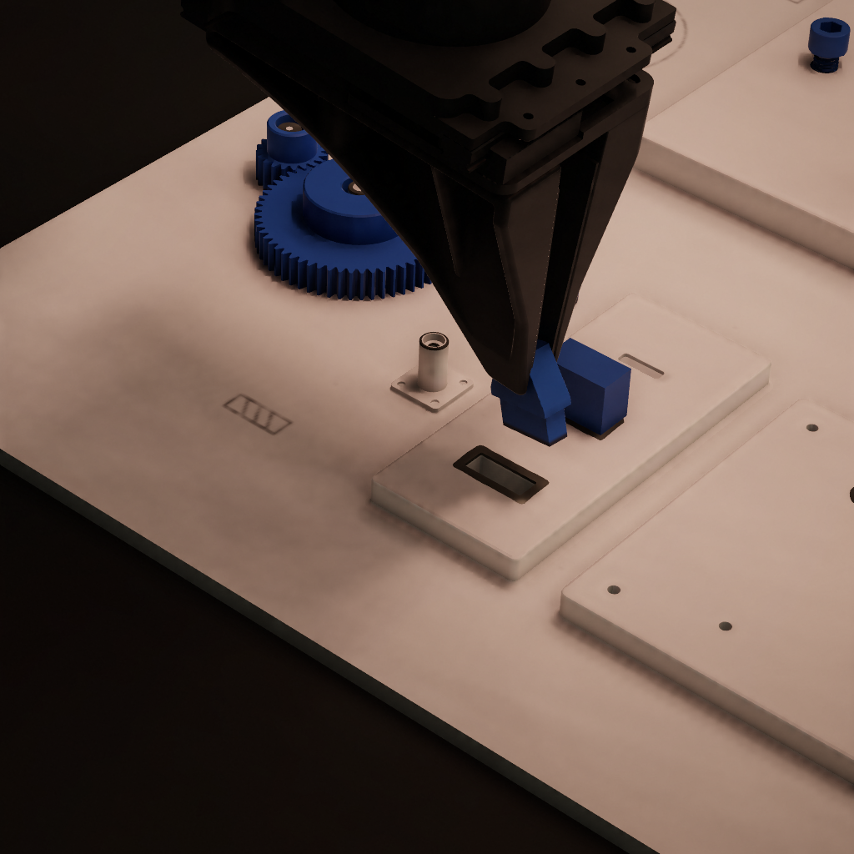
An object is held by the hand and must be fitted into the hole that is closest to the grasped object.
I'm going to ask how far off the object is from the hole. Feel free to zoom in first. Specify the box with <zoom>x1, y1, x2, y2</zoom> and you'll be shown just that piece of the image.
<zoom>420, 330, 620, 530</zoom>
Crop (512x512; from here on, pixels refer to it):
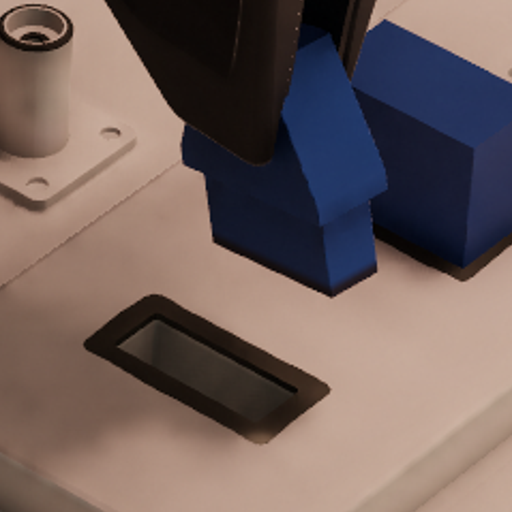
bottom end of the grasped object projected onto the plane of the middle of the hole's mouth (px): (286, 371)
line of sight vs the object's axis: 59.7°
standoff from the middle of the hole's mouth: 15 mm
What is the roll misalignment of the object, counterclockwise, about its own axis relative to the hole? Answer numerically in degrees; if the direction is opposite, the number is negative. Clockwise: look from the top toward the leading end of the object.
-9.3
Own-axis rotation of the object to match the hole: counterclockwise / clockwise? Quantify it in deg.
9.3° counterclockwise
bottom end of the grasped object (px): (295, 257)
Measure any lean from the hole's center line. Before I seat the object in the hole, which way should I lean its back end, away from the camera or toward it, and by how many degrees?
Toward the camera, by 7.3 degrees.
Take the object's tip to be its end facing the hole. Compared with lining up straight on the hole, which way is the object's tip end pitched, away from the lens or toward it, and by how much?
Toward the lens, 7.3°
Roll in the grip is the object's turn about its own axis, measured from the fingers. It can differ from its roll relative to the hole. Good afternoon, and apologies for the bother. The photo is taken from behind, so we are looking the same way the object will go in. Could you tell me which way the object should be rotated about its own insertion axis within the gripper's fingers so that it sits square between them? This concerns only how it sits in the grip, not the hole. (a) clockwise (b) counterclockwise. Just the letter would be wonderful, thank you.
b
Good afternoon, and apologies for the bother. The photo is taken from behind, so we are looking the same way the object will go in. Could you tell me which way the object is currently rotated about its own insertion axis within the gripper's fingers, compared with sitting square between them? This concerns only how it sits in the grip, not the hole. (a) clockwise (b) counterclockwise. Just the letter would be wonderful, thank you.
a
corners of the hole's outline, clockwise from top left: (110, 344), (156, 311), (301, 389), (256, 423)
